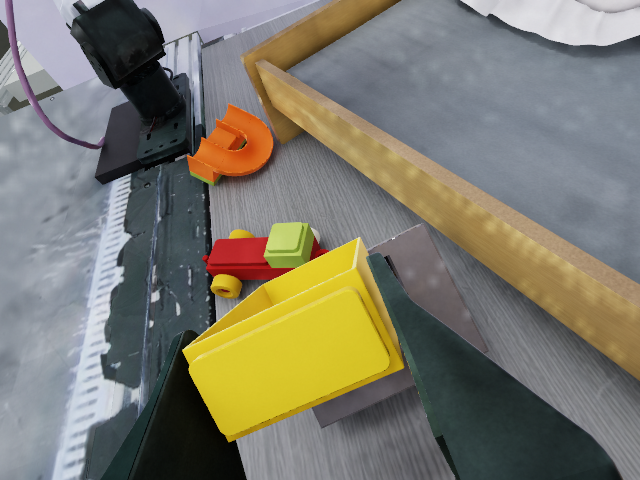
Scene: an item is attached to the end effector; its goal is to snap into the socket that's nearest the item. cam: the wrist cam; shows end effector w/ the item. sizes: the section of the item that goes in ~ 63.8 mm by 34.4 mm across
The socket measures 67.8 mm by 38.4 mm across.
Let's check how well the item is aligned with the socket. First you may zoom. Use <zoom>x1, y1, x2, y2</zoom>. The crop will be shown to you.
<zoom>130, 80, 480, 430</zoom>
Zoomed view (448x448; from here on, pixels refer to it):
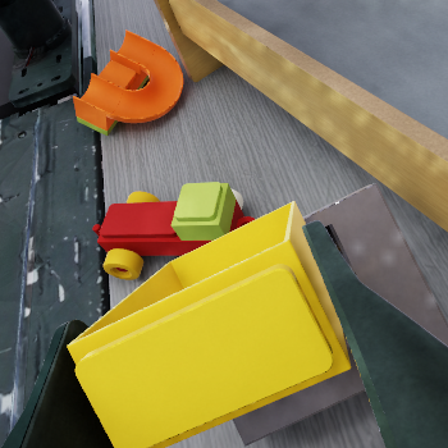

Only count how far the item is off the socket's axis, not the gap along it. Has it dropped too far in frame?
No

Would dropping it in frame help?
Yes

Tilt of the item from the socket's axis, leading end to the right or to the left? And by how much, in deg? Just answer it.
right, 3 degrees

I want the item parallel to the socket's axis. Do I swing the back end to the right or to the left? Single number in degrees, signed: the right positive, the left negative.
+3

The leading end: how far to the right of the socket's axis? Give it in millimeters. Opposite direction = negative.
-17

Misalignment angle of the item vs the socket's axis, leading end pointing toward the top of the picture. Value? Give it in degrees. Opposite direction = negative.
+6

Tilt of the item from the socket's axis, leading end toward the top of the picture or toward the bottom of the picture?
up
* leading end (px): (247,266)
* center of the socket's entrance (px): (284,292)
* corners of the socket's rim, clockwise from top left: (201,287), (331,223), (369,298), (237,361)
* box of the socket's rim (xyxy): [201, 223, 369, 361]
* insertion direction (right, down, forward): [0.07, 0.01, 1.00]
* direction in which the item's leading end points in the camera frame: [0.12, -0.10, 0.99]

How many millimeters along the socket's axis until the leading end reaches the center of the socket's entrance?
Can't tell exactly from nearly end-on: probably 0 to 21 mm. A look from the side would help.
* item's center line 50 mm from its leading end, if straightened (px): (238,284)
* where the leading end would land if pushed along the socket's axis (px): (248,263)
